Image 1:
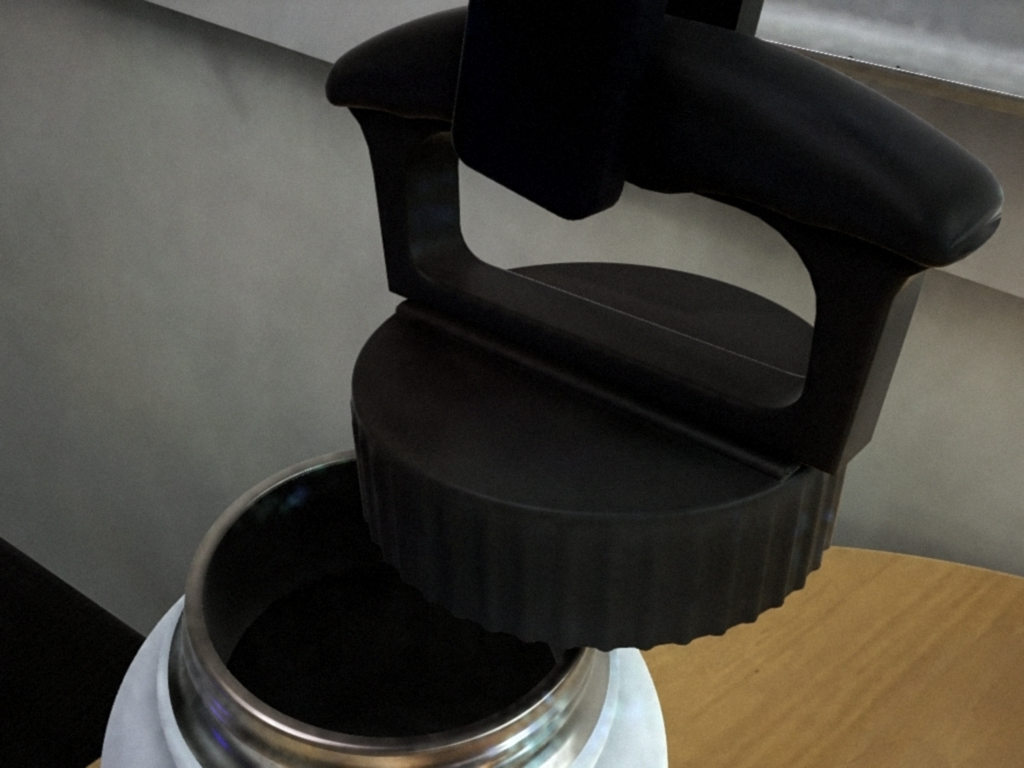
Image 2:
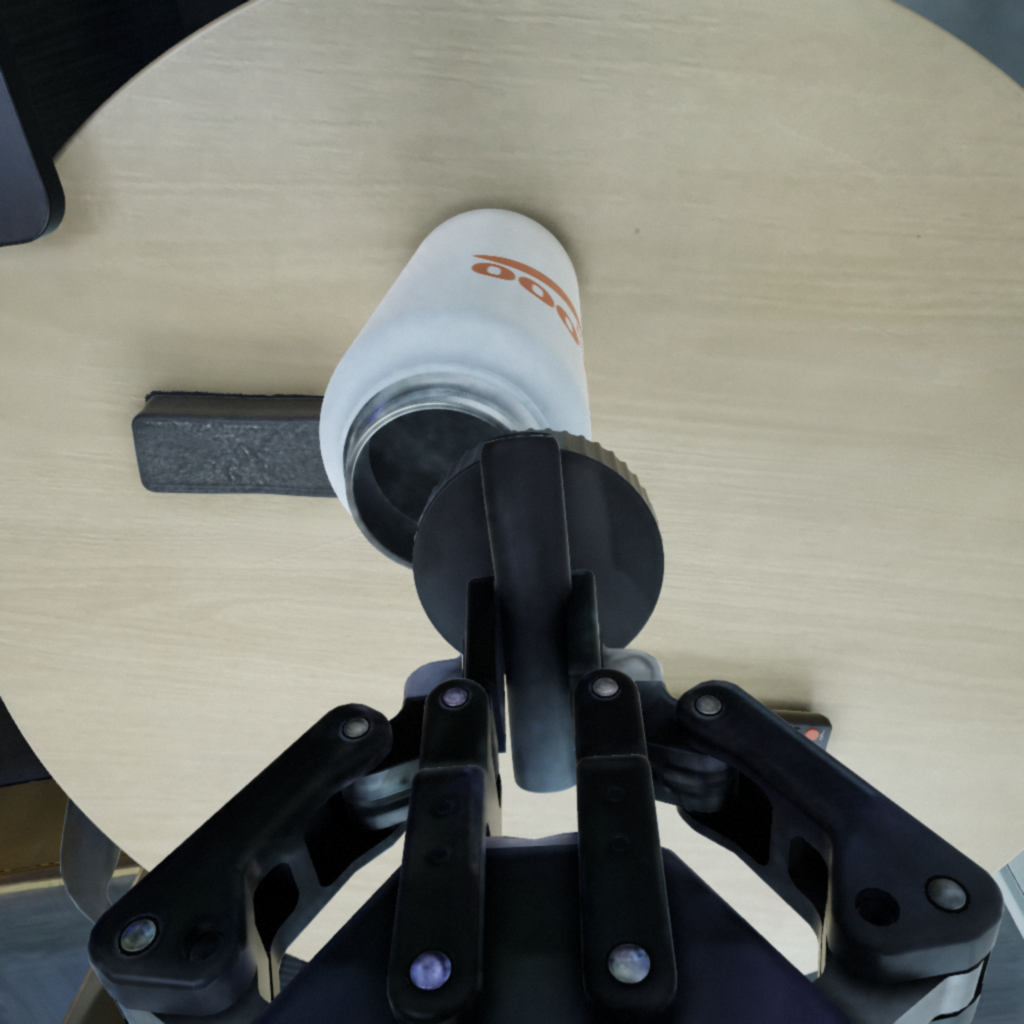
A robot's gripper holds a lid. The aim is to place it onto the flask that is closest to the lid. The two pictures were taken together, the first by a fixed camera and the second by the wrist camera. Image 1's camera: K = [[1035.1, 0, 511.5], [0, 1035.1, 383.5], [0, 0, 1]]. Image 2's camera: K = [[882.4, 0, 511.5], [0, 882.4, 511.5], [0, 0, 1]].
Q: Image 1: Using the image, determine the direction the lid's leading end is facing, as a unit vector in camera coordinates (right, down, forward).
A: [0.01, 0.86, 0.52]

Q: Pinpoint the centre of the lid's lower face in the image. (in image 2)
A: (538, 541)

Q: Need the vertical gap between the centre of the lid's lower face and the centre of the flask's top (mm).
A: 9.0 mm

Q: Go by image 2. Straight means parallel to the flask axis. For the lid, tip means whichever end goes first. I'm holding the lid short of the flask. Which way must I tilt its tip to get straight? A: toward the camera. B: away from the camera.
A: A

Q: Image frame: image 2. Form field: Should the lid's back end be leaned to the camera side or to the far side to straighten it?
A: The back end should be leaned 8° to the far side.

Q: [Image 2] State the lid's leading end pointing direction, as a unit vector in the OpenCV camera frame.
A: [0.04, -0.34, 0.94]

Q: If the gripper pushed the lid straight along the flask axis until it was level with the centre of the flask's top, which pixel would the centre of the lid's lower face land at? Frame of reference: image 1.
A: (587, 526)

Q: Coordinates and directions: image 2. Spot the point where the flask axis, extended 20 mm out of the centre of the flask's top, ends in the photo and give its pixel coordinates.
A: (433, 526)

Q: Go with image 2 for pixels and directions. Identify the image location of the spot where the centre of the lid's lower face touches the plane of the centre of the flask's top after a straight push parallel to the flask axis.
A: (539, 526)

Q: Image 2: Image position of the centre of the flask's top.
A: (442, 493)

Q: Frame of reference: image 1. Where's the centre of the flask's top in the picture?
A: (394, 573)

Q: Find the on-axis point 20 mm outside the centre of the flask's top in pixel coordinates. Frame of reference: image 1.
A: (396, 467)

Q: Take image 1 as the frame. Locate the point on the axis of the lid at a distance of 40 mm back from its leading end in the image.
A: (605, 230)

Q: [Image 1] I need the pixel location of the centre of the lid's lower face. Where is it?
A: (595, 483)

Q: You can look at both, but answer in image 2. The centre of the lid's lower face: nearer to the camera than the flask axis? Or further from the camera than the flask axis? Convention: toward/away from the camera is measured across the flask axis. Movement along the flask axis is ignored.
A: further

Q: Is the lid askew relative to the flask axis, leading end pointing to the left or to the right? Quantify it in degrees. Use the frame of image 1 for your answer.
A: right, 6°

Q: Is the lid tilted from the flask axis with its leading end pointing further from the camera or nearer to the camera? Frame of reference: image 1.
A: nearer

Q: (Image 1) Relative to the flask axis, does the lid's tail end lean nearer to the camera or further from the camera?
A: further

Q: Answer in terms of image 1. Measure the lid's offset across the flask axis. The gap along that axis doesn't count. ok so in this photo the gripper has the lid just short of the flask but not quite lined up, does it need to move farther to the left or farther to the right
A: farther to the left

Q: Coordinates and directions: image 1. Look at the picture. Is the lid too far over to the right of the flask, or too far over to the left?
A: right
